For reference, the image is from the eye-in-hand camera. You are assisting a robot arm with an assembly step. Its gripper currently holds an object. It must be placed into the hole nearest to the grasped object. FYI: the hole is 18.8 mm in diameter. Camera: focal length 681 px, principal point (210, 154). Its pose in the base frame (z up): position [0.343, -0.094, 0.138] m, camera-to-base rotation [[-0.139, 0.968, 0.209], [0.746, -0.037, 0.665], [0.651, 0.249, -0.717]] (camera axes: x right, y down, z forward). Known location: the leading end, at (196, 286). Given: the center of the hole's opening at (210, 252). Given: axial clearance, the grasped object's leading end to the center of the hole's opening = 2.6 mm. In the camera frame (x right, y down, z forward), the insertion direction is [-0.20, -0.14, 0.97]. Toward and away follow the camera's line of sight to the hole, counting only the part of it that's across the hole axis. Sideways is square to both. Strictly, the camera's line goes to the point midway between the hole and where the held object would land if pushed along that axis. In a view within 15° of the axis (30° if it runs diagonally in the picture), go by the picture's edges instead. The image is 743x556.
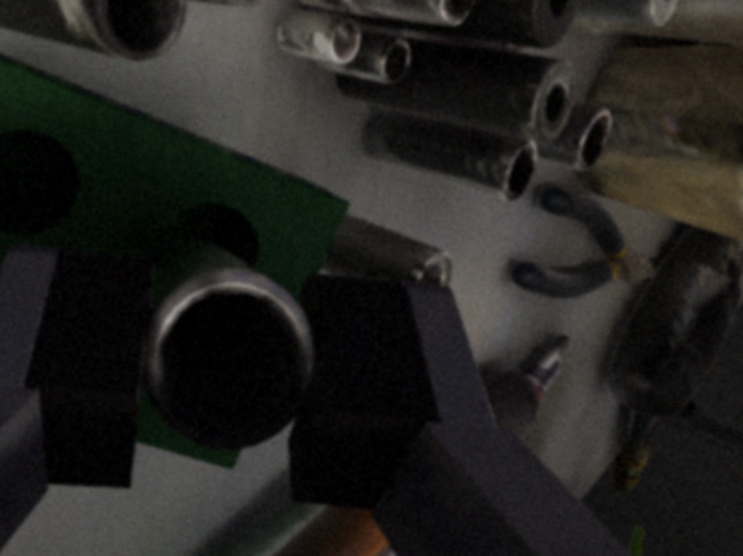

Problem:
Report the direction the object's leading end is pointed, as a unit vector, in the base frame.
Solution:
[0.29, 0.60, -0.74]

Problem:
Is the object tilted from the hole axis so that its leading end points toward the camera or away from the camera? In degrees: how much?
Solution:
away, 15°

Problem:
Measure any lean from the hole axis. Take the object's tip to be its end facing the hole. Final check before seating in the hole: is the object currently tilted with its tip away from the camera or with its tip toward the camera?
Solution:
It is tilted with its tip 15° away from the camera.

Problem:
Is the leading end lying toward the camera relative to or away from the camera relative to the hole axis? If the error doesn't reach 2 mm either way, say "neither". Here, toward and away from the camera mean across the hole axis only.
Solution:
away

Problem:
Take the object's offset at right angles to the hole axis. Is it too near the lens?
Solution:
No

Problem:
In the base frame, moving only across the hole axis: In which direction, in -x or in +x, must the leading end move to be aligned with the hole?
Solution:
-x

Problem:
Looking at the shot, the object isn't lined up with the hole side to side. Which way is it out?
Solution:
Left

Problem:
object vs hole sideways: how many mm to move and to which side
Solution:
5.5 mm, right

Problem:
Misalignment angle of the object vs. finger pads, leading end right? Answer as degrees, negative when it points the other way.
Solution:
-1

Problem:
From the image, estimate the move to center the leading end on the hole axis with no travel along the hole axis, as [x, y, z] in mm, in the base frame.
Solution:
[-5.8, 2.4, 0.8]

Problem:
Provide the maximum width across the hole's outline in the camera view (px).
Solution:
101 px

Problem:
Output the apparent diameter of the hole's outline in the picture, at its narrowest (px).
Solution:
94 px

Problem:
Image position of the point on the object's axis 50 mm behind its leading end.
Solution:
(219, 337)

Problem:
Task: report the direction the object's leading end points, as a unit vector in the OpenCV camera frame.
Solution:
[-0.07, 0.08, 0.99]

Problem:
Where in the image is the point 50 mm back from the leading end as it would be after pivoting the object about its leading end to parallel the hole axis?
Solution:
(274, 431)

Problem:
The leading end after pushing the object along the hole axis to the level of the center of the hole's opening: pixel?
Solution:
(194, 281)

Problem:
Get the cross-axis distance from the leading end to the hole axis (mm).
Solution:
6.4 mm
